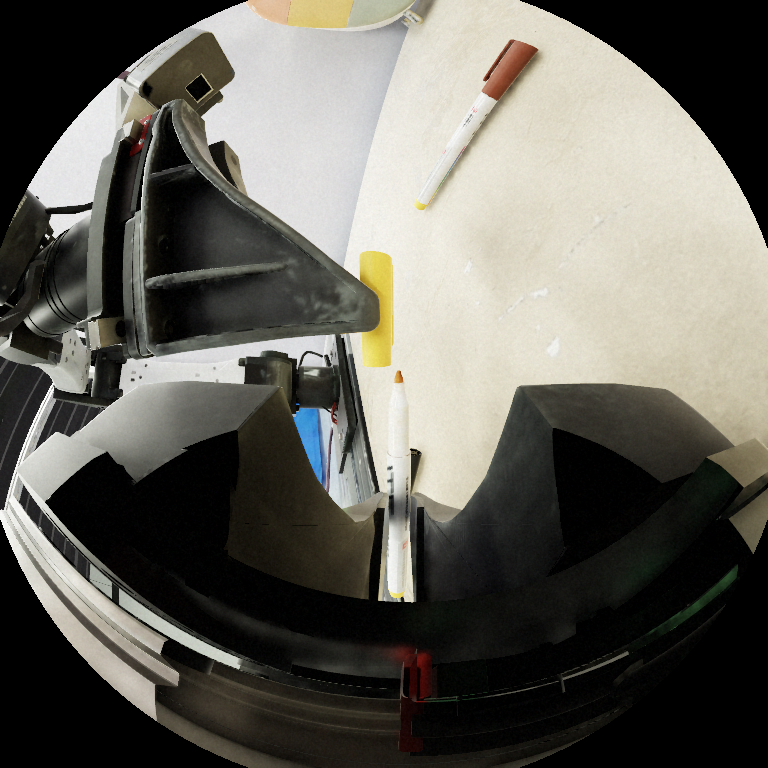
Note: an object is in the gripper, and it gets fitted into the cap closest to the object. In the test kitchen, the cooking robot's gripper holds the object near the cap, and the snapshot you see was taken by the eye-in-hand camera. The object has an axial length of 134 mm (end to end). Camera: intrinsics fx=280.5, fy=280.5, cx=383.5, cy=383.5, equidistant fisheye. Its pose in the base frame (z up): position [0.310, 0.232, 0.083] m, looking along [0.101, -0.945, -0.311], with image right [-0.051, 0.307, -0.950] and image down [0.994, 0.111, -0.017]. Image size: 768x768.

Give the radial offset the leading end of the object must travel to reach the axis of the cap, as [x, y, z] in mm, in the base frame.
[0.2, -4.4, 7.0]

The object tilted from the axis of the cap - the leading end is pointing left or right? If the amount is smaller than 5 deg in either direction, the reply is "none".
none

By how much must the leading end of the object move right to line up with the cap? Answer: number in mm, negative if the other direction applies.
-8.1

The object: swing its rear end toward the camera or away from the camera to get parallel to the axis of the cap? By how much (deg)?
away, 1 deg

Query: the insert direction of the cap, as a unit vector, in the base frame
[-0.99, 0.13, 0.11]

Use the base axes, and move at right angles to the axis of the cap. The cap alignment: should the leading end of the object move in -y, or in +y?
-y

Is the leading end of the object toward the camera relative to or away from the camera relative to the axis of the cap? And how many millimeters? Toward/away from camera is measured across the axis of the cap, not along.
toward, 1.9 mm
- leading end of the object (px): (398, 370)
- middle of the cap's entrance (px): (377, 364)
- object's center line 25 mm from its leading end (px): (399, 432)
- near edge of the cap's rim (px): (376, 367)
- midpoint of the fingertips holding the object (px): (399, 489)
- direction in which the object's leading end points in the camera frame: [-0.02, -0.97, -0.24]
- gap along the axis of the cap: 1.8 mm
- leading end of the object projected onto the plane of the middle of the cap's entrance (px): (398, 365)
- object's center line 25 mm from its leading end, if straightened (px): (398, 432)
